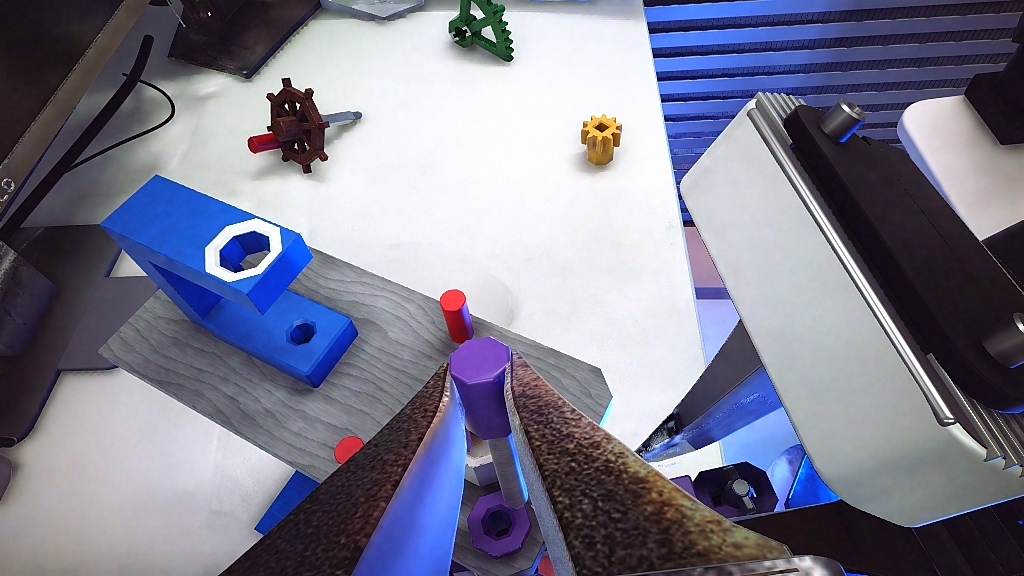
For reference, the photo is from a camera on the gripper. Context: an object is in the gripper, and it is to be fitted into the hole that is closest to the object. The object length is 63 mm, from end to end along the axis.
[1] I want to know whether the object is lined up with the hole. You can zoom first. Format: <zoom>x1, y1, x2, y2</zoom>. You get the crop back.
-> <zoom>470, 420, 620, 570</zoom>
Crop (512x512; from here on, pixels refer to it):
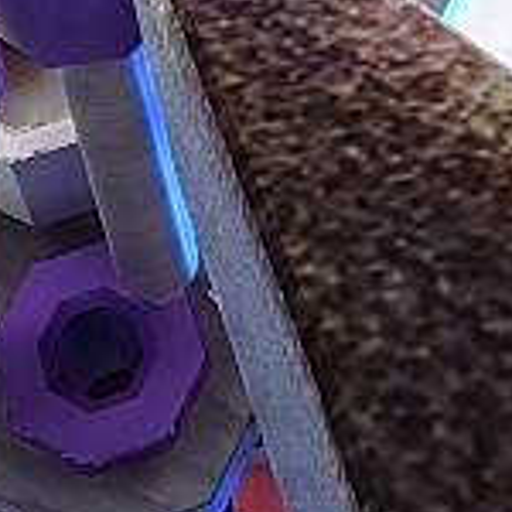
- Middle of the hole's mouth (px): (97, 349)
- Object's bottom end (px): (162, 281)
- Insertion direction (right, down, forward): [0.08, 0.57, 0.82]
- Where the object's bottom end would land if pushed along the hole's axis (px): (168, 304)
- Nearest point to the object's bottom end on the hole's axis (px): (89, 327)
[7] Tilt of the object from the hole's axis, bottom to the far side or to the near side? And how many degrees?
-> 14° to the near side
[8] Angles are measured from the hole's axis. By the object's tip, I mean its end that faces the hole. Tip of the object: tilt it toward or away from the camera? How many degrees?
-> Away, 14°
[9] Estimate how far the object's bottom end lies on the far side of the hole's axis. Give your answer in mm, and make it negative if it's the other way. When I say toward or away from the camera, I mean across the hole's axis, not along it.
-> +1.6
